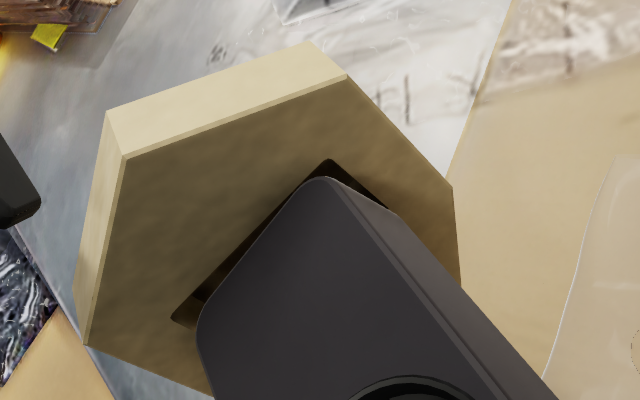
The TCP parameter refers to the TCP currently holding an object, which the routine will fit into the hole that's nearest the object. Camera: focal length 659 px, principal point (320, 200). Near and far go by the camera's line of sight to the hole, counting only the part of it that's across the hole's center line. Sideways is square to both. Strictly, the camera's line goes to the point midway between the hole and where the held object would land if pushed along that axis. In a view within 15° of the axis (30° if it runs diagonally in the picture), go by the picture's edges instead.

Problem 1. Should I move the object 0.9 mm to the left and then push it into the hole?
Not yet. Turn the object 8 degrees clockwise, as seen from its back end. Then make that move, and push it straight in.
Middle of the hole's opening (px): (281, 261)
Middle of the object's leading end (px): (284, 259)
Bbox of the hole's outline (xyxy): [166, 154, 388, 354]
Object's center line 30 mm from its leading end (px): (342, 361)
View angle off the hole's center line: 44 degrees
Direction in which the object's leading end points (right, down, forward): [-0.38, -0.53, 0.76]
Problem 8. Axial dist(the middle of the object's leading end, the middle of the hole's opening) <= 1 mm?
Yes
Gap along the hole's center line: 0.4 mm
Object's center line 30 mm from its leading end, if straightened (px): (345, 360)
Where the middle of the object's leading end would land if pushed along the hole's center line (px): (283, 258)
